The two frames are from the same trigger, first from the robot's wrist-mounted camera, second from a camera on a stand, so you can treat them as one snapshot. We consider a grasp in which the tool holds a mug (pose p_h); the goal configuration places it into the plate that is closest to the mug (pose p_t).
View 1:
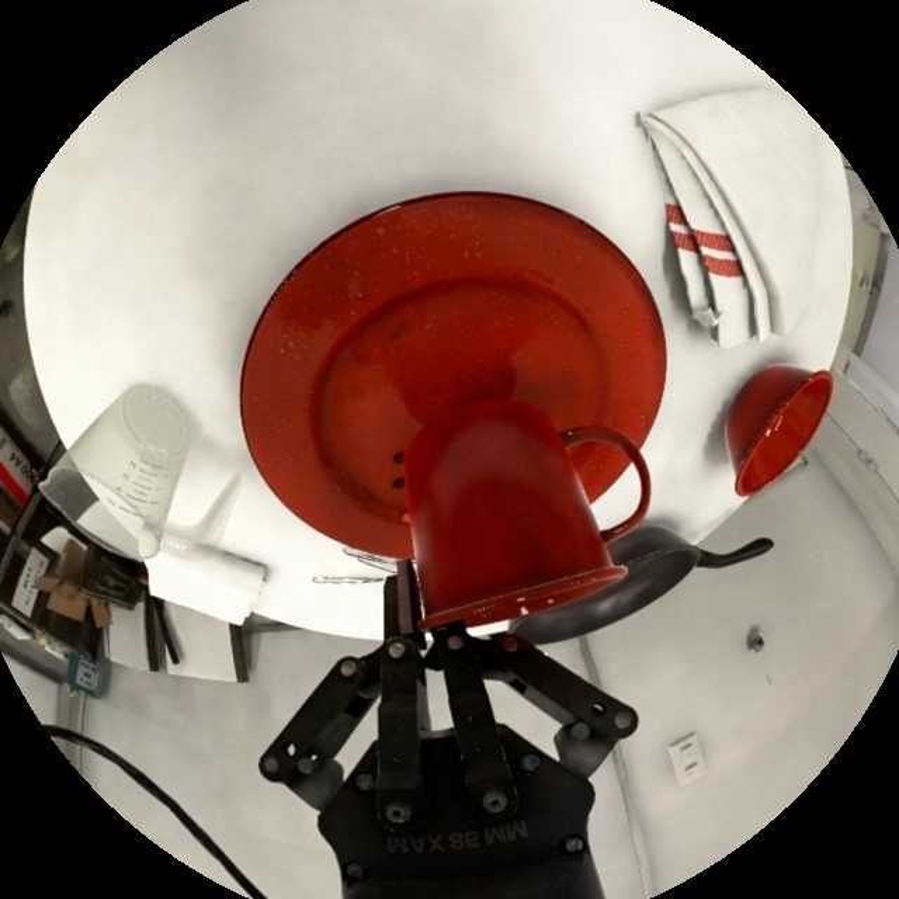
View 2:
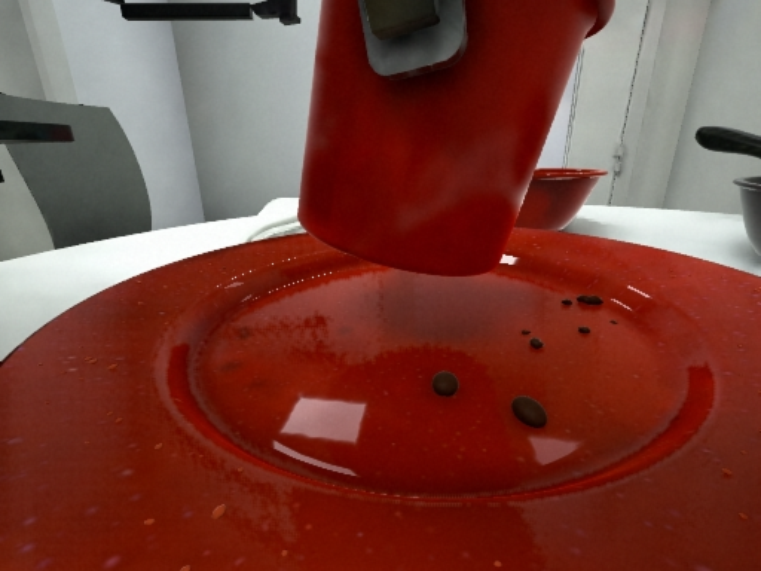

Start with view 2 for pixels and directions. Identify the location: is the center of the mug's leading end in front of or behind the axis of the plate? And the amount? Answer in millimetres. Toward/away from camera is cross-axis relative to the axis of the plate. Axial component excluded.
0.3 mm in front

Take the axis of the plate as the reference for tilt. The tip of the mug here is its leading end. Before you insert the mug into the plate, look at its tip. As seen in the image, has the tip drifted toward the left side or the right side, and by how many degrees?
The left side, 13 degrees

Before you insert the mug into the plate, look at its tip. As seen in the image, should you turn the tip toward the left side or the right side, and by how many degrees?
The right side, 13 degrees

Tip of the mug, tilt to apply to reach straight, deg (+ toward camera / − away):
3°

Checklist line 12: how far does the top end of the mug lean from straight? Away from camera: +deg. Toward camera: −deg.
-3°
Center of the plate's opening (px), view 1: (473, 429)
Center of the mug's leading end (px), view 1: (480, 451)
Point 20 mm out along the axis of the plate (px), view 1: (481, 453)
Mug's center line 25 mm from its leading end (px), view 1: (492, 494)
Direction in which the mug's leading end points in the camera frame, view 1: [-0.19, -0.82, 0.55]
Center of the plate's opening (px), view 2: (400, 282)
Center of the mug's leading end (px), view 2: (398, 237)
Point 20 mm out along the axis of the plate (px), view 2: (401, 234)
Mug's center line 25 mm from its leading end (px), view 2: (413, 173)
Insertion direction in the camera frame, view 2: [0.02, 0.94, 0.34]
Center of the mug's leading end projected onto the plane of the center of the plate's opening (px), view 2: (398, 282)
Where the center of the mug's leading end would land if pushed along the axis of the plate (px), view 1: (472, 428)

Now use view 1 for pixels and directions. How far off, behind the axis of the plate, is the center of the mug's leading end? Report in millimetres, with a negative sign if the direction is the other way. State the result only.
-1.1

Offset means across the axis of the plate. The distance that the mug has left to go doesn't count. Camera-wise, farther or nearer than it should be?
Nearer
